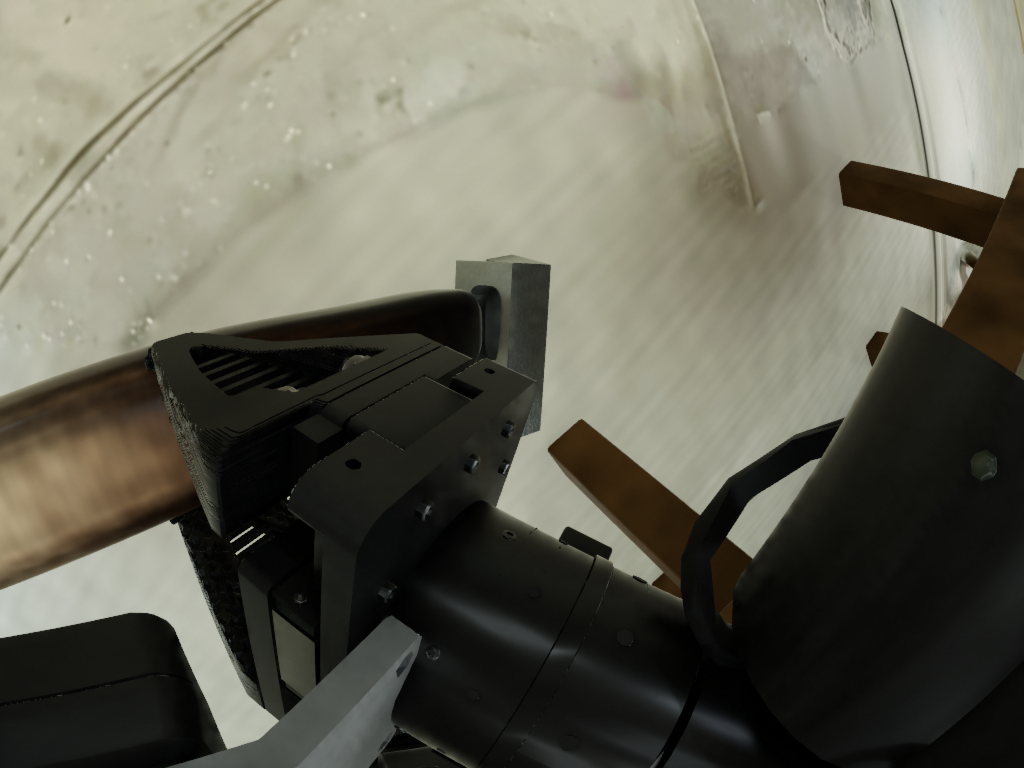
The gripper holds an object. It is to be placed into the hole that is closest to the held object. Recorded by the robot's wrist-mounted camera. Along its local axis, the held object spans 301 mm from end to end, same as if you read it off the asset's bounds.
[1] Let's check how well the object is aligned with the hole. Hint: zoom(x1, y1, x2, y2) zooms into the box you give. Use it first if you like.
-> zoom(400, 250, 540, 390)
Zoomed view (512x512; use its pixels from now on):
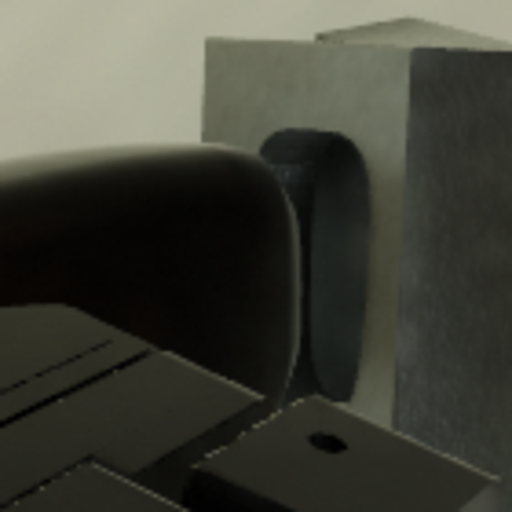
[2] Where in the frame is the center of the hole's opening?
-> (303, 275)
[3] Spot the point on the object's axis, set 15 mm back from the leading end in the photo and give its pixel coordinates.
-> (190, 300)
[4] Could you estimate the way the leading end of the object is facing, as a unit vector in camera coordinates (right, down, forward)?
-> [0.55, -0.28, 0.79]
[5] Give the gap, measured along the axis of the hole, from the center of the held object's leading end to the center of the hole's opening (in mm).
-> 10.5
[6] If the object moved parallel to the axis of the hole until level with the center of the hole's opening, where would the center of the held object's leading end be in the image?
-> (314, 273)
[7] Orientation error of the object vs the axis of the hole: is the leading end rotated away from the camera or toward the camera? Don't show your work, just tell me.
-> Away
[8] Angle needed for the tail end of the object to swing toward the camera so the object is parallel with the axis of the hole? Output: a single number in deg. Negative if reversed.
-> -7
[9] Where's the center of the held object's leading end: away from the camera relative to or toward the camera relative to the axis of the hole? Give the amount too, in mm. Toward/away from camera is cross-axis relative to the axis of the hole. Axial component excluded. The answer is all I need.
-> 2.2 mm toward
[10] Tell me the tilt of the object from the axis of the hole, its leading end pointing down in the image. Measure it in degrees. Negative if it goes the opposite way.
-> -8
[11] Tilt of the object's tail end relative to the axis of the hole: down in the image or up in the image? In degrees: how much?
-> 8 degrees down
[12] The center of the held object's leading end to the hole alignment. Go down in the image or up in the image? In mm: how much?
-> 0.1 mm down
